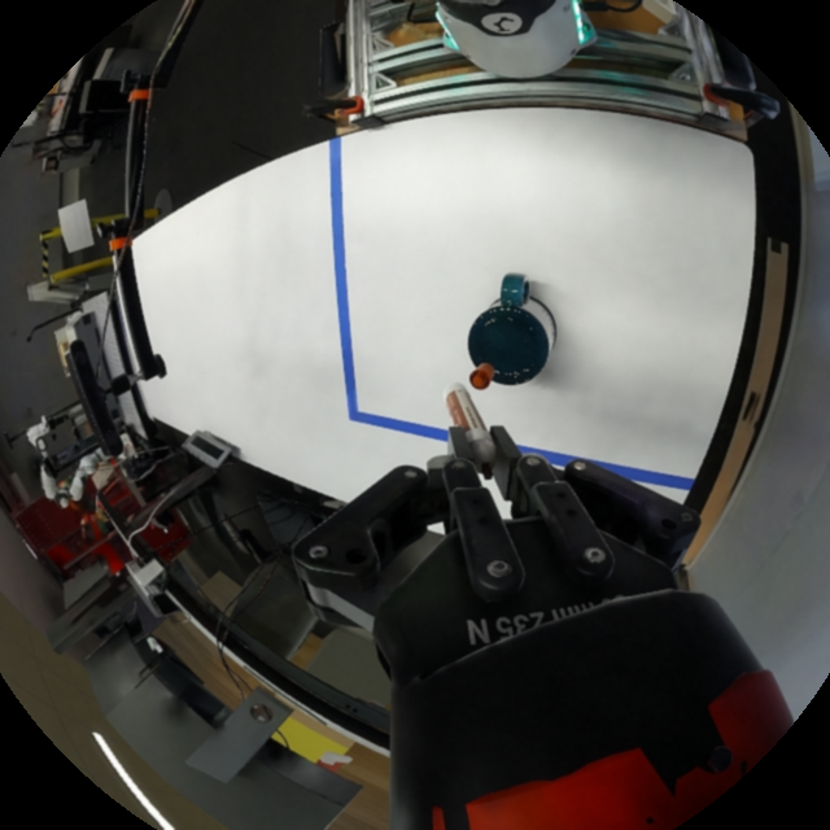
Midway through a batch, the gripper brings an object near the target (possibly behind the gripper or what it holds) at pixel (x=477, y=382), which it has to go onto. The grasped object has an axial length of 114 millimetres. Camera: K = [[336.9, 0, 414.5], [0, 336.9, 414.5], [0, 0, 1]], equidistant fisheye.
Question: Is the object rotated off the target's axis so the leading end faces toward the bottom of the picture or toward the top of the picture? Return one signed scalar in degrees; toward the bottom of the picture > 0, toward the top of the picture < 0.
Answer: 7

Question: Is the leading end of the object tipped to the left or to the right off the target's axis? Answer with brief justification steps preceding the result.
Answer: Leading end at [455, 393]
50 mm back along its center line: [466, 420]
If it were straight, that would be at [428, 425]
The difference has a component of 35.2 px to the right
At about 1.61 px/mm, that's 35.2 / 1.61 = 21.9 mm
Its tail end leans asin(21.9 / 50) = 26° that way, so its leading end points to the left
Answer: Left

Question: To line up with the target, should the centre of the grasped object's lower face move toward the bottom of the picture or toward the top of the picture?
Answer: Down

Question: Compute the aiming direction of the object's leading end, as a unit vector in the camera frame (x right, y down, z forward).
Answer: [-0.02, -0.37, 0.93]

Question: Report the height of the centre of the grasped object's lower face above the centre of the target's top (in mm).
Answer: 33.9

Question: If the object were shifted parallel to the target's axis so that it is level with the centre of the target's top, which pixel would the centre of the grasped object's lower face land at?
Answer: [468, 377]
